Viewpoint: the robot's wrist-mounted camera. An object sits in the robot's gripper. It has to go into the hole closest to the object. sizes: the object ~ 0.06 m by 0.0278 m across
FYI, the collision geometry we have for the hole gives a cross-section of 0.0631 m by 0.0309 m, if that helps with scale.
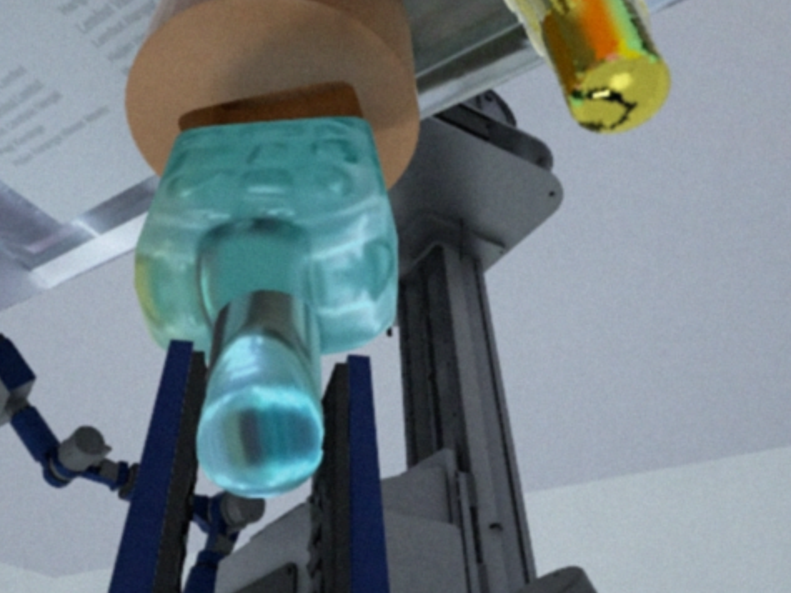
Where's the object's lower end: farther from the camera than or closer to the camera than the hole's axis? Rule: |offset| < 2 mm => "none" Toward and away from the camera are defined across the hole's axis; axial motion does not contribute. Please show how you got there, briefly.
Leading end at (277, 160), hole at (273, 131)
Gap along the axis ≈ 24.4 mm
Pushed straight in, it lands at (282, 111)
Its miss has a component of 20.6 px closer to the camera
Scale that way ≈ 2.3 px/mm
Offset = 20.6 / 2.3 = 9.0 mm
Final answer: Closer
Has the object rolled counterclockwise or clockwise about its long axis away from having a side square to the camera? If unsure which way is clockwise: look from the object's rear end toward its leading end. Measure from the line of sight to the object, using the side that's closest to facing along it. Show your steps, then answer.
Across its leading end, its midline runs from (181, 167) to (372, 153)
Square to the camera, that would run from (179, 153) to (371, 166)
So it's rolled about 9° counterclockwise
Final answer: Counterclockwise
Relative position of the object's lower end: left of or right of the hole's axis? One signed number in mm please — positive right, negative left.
2.3
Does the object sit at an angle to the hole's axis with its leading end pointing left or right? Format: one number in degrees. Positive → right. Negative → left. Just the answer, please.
-2
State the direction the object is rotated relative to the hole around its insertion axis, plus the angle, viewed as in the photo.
clockwise, 12°
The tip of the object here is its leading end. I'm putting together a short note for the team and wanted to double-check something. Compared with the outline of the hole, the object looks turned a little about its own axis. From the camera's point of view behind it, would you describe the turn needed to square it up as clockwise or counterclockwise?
Counterclockwise
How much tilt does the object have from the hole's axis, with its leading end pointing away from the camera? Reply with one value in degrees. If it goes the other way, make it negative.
15
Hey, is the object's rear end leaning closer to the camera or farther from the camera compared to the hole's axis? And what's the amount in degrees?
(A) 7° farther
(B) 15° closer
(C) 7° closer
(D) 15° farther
B
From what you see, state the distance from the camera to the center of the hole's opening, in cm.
22.3 cm
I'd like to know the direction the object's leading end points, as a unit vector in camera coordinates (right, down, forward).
[-0.05, -0.54, 0.84]
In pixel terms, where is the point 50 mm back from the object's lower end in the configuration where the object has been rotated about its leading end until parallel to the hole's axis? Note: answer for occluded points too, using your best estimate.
(261, 290)
